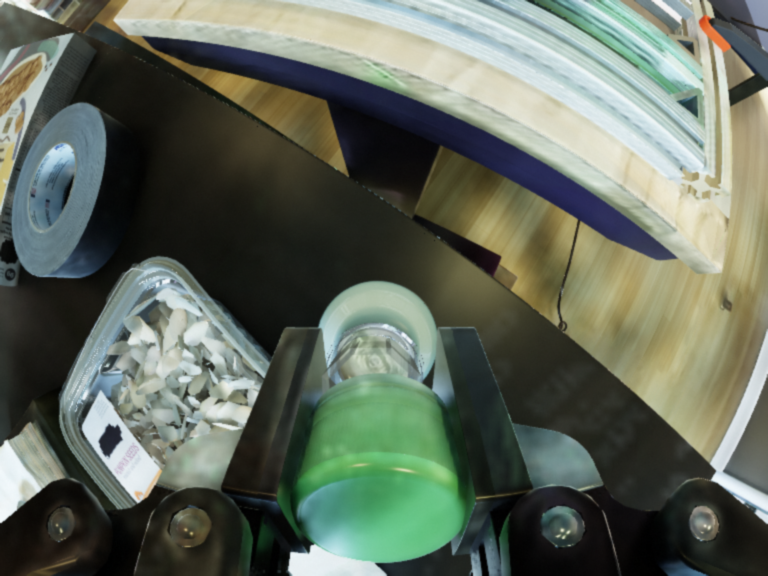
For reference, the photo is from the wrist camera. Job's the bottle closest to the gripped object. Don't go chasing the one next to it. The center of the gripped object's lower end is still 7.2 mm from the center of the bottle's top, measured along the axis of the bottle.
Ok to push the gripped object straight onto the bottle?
Not yet. Swing the gripped object's rear end 14.8° closer to the camera, pivoting on its leading end. Shift the gripped object 0.0020 m left and 0.0048 m closer to the camera. Then guide it straight on.
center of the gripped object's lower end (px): (380, 433)
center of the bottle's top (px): (371, 395)
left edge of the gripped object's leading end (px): (309, 428)
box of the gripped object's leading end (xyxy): [309, 371, 451, 480]
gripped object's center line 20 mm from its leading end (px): (379, 522)
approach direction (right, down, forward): [0.00, 0.00, 1.00]
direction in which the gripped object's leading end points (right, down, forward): [0.00, -0.25, 0.97]
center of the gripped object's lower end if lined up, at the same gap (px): (370, 408)
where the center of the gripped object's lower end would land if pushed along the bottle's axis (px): (380, 418)
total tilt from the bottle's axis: 14.8°
